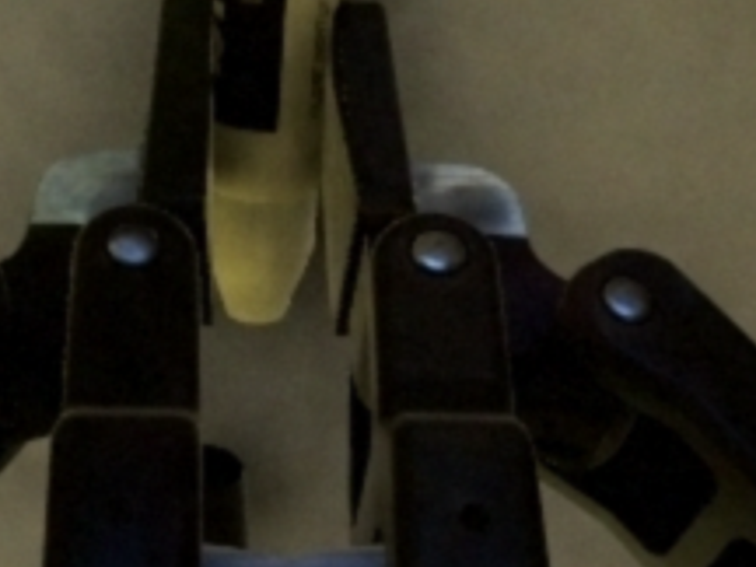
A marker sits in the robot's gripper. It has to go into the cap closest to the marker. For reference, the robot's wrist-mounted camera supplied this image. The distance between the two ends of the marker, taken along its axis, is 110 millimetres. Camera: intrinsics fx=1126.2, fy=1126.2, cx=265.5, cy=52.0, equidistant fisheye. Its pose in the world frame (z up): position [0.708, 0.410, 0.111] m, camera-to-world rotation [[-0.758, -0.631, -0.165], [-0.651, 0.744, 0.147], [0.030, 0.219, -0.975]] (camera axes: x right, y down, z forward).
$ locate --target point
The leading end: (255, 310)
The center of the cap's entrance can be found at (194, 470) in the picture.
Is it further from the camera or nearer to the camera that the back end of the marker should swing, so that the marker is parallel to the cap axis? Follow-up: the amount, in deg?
2° further
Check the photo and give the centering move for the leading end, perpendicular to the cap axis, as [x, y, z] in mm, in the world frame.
[6.4, 5.2, -2.7]
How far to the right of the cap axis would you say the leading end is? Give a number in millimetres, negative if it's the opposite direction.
8.3
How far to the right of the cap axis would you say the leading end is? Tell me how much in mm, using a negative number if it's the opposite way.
8.3
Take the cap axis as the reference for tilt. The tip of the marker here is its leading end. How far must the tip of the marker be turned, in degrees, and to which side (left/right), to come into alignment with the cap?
2 degrees, right
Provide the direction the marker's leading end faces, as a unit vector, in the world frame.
[-0.61, 0.80, -0.02]
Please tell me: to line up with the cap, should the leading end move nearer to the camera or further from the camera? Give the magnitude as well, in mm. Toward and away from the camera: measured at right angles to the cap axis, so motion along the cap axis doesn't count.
2.7 mm further
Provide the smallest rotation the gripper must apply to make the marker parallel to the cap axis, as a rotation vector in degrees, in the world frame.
[1, 1, 2]
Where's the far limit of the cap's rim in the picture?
(196, 445)
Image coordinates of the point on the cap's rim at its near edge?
(193, 497)
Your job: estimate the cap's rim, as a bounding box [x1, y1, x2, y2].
[146, 445, 242, 497]
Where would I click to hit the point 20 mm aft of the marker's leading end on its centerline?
(263, 174)
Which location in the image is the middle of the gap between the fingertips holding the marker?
(268, 51)
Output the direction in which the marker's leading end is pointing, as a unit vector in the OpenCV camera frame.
[-0.06, 0.97, 0.24]
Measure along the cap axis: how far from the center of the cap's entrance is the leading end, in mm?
28.5 mm
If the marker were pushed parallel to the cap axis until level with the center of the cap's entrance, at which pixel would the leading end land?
(250, 481)
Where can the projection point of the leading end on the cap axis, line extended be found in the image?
(195, 300)
